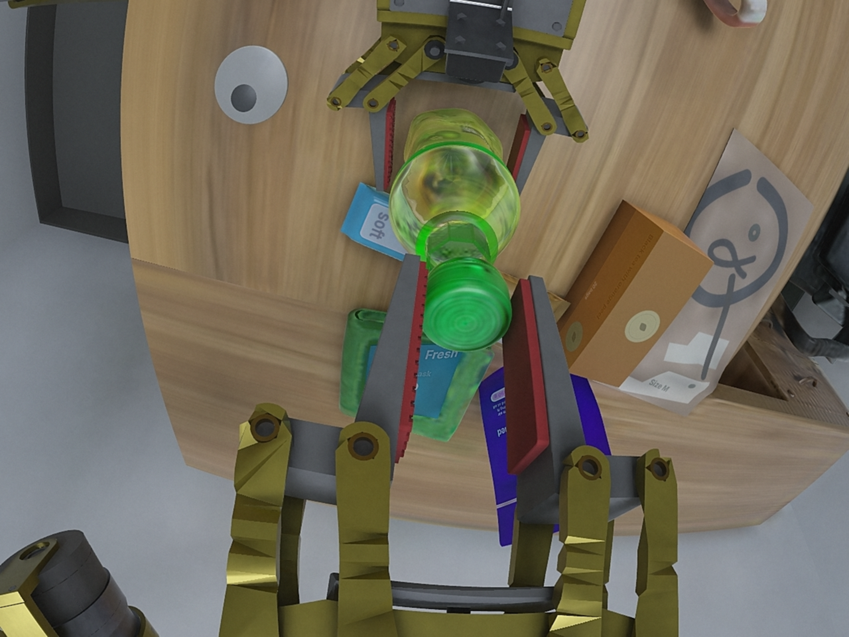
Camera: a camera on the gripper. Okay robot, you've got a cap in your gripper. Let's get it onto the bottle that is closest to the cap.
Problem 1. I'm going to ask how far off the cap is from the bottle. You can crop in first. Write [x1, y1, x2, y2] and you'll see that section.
[400, 200, 540, 340]
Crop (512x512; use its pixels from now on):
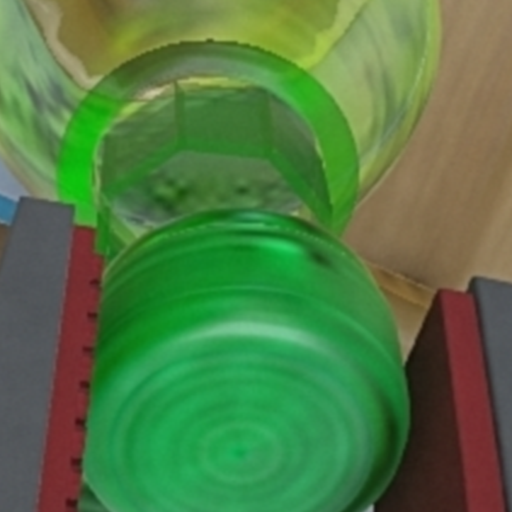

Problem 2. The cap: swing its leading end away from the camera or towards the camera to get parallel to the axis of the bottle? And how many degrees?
away, 5.0°

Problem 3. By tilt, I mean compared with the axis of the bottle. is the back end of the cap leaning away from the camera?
yes

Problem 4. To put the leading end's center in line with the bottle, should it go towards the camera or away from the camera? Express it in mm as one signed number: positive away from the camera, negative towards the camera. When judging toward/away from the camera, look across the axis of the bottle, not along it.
-3.7

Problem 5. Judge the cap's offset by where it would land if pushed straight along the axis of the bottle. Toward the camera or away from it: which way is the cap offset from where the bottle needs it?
Away

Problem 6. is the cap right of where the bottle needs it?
yes

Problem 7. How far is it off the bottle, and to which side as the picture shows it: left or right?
1.9 mm to the right
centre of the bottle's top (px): [211, 245]
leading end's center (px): [236, 329]
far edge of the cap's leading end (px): [242, 440]
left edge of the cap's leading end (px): [87, 336]
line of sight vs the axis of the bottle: 29.5°
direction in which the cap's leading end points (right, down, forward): [0.05, -0.67, 0.74]
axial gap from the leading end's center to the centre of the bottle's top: 9.8 mm
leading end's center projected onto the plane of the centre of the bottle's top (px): [232, 276]
